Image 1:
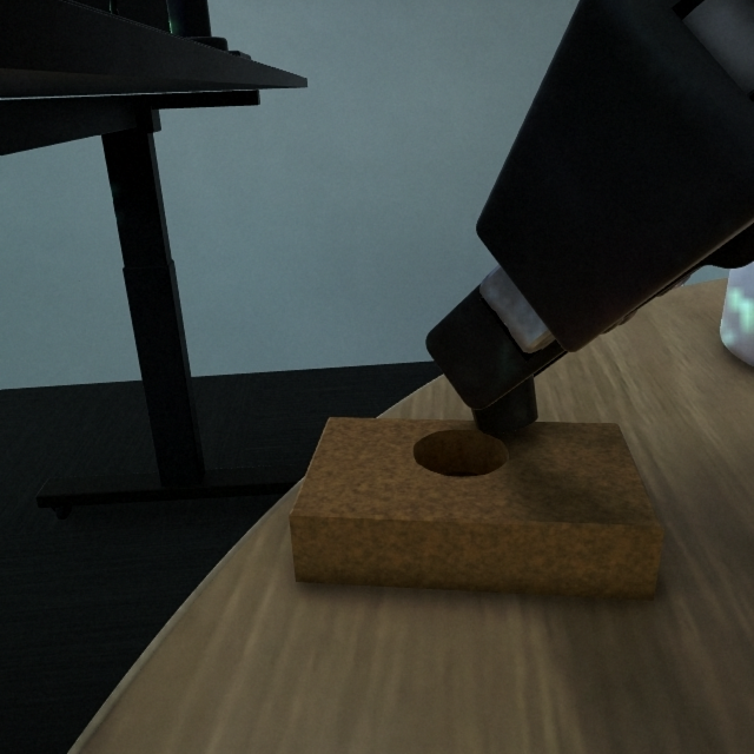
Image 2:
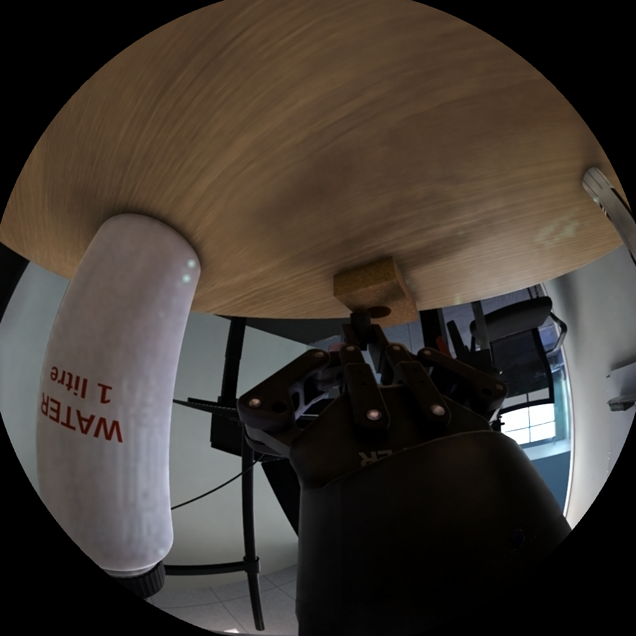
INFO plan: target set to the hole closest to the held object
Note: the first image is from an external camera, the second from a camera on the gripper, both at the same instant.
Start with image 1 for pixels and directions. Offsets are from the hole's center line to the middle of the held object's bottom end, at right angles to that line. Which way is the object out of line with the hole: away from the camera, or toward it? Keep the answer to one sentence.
It is out of line away from the camera.
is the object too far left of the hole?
no
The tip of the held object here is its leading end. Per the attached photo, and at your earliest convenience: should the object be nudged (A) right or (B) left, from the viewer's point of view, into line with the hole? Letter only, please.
B
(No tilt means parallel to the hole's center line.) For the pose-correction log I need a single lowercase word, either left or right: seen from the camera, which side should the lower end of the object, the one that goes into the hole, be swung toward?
left
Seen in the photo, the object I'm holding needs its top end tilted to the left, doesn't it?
No
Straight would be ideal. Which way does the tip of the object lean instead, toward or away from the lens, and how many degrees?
Toward the lens, 7°
